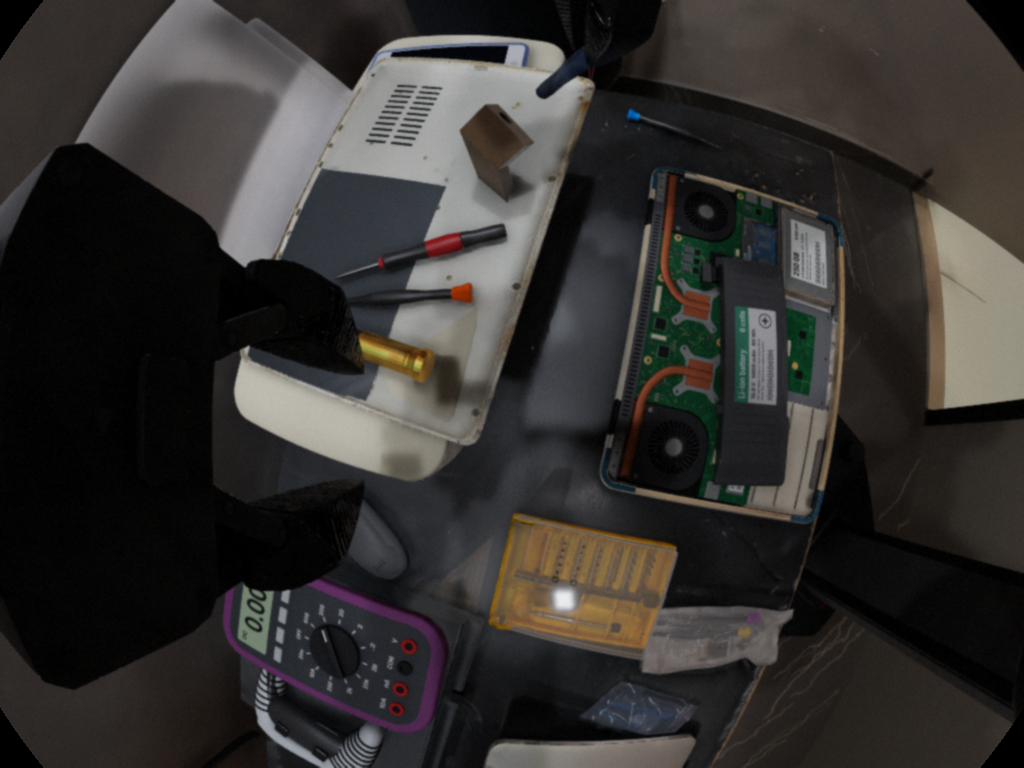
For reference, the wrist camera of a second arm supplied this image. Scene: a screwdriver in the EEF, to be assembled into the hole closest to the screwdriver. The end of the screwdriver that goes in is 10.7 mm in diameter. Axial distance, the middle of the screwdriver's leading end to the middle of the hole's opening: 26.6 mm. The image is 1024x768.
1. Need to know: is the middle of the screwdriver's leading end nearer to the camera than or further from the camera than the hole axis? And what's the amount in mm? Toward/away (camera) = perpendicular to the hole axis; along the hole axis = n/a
Hard to tell from this view: probably between 1.0 mm nearer and 12.0 mm further. I'd look again from closer, or from another side.
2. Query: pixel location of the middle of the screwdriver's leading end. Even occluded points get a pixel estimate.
(538, 96)
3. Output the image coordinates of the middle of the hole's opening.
(505, 118)
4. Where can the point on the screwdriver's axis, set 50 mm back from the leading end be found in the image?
(596, 49)
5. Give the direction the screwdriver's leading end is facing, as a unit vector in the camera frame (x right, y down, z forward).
[-0.70, 0.42, 0.58]
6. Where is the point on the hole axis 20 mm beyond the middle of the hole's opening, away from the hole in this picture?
(526, 98)
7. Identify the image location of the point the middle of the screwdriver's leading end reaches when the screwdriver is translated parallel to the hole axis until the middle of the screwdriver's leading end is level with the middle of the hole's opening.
(510, 121)
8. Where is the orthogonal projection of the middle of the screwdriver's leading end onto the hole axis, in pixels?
(534, 92)
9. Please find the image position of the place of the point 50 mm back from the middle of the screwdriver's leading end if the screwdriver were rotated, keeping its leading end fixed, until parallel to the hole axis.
(595, 49)
